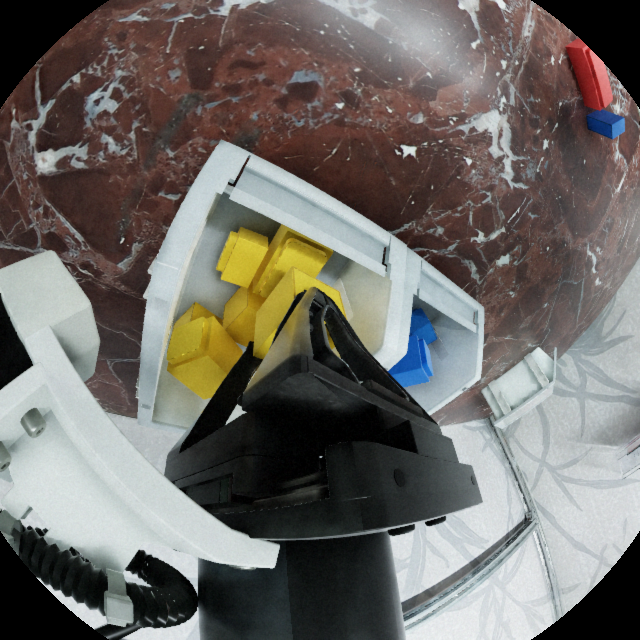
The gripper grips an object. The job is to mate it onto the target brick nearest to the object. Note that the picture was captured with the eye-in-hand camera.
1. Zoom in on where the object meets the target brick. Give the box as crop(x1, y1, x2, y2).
crop(230, 200, 390, 360)
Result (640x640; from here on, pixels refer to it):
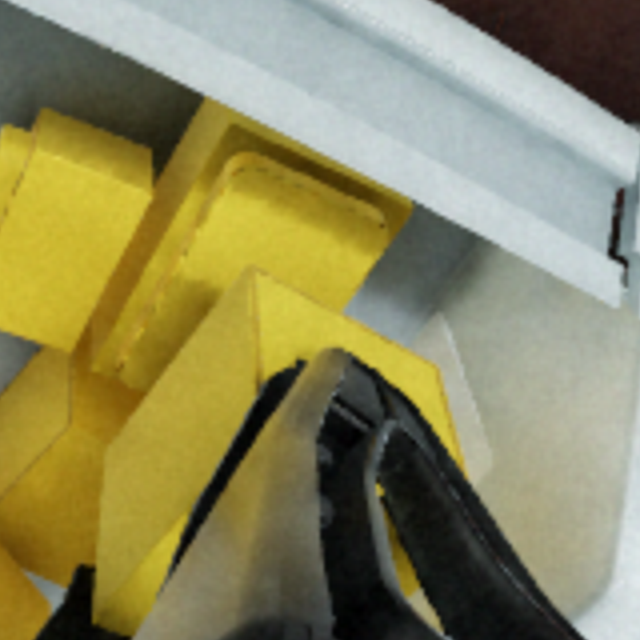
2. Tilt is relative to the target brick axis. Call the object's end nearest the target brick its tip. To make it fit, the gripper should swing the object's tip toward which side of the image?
Left
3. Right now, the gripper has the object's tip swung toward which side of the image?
Right
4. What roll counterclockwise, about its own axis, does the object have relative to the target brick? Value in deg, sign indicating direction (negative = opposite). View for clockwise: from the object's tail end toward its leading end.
-5
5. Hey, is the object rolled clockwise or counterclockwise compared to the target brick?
clockwise
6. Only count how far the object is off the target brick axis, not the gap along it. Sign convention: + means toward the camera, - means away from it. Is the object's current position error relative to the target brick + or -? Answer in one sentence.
The error is -.
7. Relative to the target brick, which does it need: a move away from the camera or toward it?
toward
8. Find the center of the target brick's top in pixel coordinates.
[249, 307]
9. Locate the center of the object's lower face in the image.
[267, 408]
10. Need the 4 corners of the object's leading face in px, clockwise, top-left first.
[247, 260], [439, 366], [284, 528], [104, 451]
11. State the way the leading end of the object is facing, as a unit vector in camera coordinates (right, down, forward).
[-0.11, -0.70, 0.71]
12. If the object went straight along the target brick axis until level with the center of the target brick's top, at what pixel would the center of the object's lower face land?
[254, 337]
